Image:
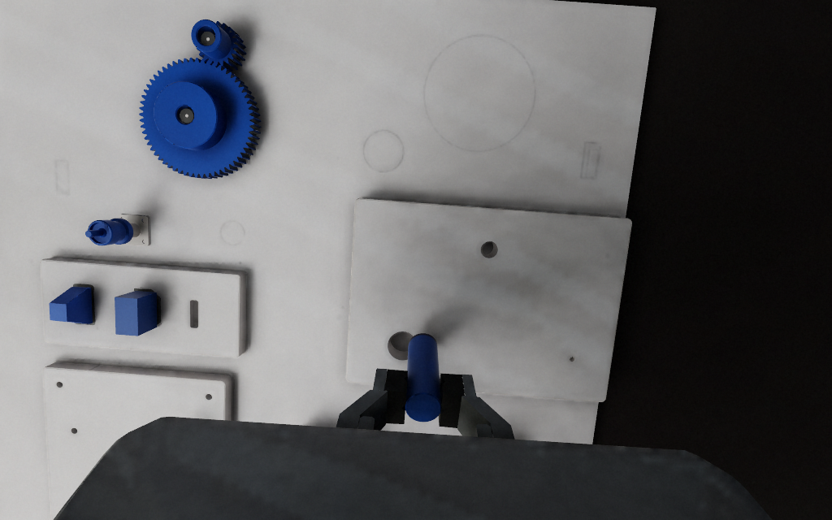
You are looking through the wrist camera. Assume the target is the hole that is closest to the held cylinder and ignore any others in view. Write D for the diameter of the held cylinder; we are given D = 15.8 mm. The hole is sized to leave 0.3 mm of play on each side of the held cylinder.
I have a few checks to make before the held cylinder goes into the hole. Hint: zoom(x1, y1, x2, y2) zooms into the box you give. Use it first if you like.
zoom(340, 280, 490, 430)
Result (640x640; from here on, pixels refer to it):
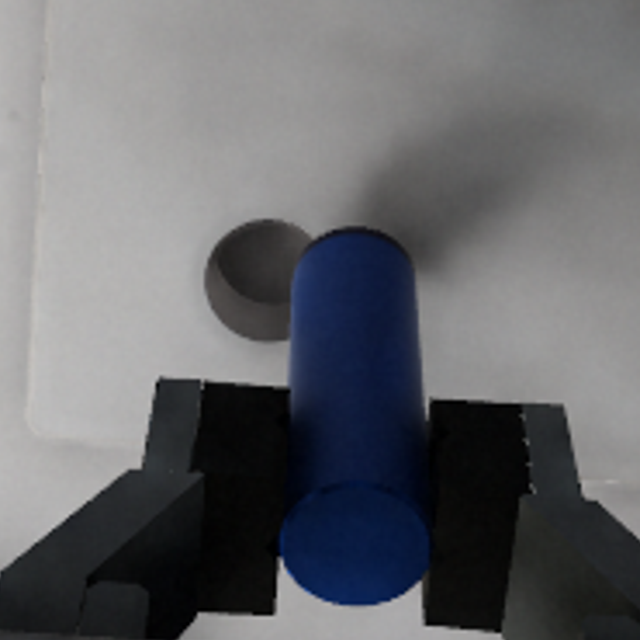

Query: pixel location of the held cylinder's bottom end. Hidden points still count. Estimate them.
[354, 278]

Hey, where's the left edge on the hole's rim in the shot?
[205, 276]

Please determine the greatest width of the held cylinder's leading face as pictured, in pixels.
123 px

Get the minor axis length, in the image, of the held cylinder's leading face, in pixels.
106 px

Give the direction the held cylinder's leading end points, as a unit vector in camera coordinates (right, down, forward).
[0.01, -0.35, 0.94]

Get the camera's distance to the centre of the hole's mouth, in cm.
23.3 cm

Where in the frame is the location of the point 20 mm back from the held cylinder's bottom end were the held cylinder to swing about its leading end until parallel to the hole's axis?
[353, 338]

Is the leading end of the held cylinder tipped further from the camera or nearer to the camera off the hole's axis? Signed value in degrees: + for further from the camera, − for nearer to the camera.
-13

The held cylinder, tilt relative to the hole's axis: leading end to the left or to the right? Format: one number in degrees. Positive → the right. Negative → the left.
-1

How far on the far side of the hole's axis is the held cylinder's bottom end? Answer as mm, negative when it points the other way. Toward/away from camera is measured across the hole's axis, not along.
-4

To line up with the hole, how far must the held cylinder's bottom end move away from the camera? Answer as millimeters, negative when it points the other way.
4
